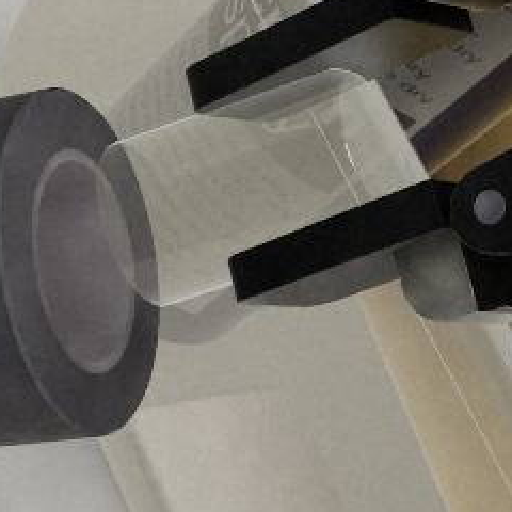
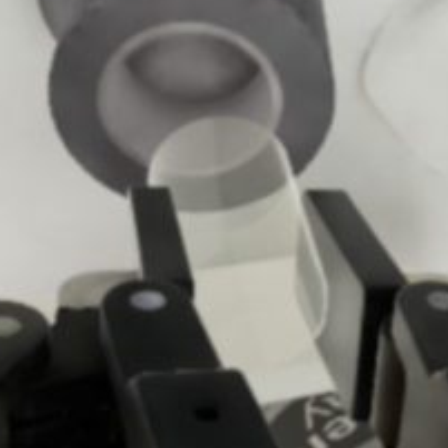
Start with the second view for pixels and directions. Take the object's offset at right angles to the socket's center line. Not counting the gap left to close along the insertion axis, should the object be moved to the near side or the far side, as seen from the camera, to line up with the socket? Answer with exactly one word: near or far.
near
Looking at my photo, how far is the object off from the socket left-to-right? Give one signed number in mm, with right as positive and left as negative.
+6 mm
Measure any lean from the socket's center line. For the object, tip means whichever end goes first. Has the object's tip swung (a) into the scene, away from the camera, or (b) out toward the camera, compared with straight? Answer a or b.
a
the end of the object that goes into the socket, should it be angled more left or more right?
right
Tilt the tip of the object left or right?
Right
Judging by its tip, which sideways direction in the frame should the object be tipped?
Right
